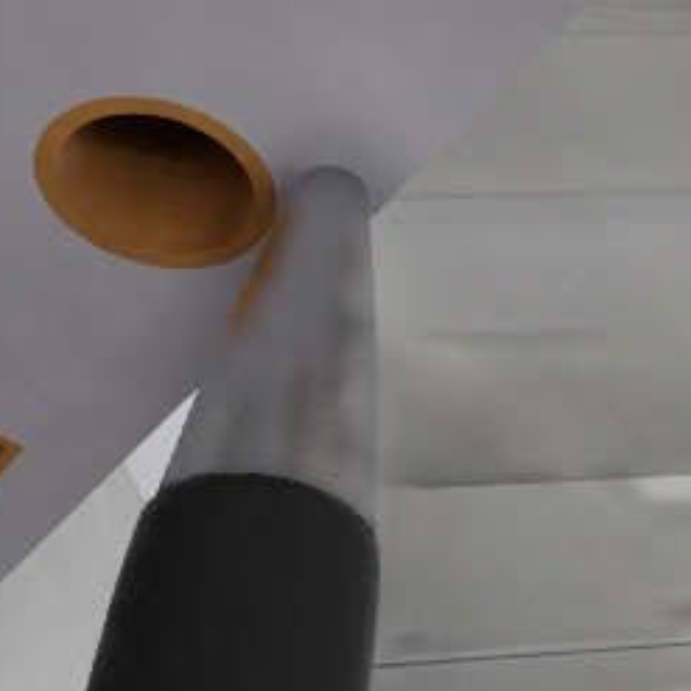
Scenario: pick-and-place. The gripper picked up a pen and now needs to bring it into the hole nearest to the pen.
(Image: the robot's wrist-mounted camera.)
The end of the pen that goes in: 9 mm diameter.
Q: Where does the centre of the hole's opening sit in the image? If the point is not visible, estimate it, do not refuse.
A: (155, 186)
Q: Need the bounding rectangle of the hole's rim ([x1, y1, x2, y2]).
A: [56, 113, 254, 254]
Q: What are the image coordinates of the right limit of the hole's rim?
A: (253, 211)
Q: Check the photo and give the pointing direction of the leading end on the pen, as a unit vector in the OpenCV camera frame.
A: [0.12, -0.79, 0.60]
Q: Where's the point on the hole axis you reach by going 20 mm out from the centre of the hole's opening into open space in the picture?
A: (51, 533)
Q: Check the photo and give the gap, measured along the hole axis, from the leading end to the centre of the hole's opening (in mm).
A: 1.4 mm
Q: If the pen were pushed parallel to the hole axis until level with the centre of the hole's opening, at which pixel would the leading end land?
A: (337, 167)
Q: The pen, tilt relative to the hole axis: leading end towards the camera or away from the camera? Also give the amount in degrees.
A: Towards, 4.5 deg
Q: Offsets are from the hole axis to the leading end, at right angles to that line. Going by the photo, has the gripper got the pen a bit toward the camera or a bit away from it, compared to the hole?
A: A bit toward the camera, 4.5 mm.
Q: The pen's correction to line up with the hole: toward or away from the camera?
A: Away
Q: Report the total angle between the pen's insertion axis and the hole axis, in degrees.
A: 4.5 deg
